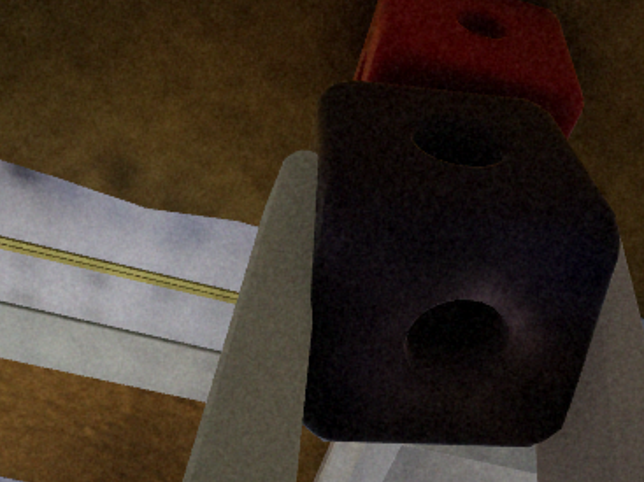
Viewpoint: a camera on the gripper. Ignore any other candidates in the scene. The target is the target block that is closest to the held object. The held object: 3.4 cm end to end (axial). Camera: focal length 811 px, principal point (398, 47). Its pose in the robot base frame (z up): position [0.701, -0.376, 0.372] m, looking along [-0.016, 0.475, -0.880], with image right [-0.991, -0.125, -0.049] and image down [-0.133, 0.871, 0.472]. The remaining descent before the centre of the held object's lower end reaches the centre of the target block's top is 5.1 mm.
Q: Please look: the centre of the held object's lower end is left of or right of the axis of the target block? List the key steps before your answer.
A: Leading end at (415, 183), target block at (451, 160)
Gap along the axis ≈ 5.1 mm
Pushed straight on, it lands at (416, 163)
Its miss has a component of 34.9 px left
Scale that way ≈ 6.36 px/mm
Offset = 34.9 / 6.36 = 5.5 mm
Answer: Left
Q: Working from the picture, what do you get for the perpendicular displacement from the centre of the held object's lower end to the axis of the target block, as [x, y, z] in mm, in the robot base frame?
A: [-5.3, -1.6, 0.0]
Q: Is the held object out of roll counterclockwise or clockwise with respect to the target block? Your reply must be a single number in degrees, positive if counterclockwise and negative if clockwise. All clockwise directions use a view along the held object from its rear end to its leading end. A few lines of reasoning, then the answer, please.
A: Across its leading end, its midline runs from (305, 174) to (519, 193)
Matched to the target block, that would run from (307, 163) to (516, 202)
So it's rolled about 6° counterclockwise
Answer: 6
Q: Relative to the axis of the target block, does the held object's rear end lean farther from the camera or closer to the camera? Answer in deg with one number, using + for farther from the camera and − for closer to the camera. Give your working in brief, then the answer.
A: If it were straight, the held object would be seen about 38° from end-on
It's seen about 33° from end-on
Its rear end leans 38 - 33 = 5° closer to the camera, so its leading end points farther from the camera
Answer: -5
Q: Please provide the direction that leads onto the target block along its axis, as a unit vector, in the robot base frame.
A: [0.00, 0.00, -1.00]
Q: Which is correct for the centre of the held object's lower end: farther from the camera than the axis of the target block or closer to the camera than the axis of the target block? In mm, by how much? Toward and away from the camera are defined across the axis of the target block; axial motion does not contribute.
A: 0.8 mm farther
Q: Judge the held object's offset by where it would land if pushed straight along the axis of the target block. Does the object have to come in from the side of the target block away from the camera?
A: Yes
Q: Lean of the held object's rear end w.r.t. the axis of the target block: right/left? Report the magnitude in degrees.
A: 10 deg right
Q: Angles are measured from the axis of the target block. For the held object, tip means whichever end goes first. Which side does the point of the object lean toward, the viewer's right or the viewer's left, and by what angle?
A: The viewer's left, 10°
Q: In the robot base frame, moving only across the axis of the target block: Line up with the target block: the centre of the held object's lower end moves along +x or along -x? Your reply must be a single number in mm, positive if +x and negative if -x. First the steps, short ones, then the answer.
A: Move right ≈ 5.5 mm, along [-0.99, -0.13, 0.00]
Move farther from the camera ≈ -0.8 mm, along [-0.13, 0.99, 0.00]
x: 5.5 × -0.99 + -0.8 × -0.13 = -5.3 mm
Answer: -5.3
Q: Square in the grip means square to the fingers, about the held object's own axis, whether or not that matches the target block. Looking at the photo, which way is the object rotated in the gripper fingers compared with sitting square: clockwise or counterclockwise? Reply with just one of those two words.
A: counterclockwise
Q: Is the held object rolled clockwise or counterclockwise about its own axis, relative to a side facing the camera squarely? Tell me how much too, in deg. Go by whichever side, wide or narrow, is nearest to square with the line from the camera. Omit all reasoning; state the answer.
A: 23 deg clockwise
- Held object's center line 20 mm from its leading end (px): (436, 265)
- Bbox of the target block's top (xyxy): [328, 47, 585, 258]
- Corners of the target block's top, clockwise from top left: (381, 47), (585, 105), (511, 258), (328, 210)
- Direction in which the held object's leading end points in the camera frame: [-0.12, -0.38, 0.92]
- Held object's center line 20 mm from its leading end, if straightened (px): (410, 278)
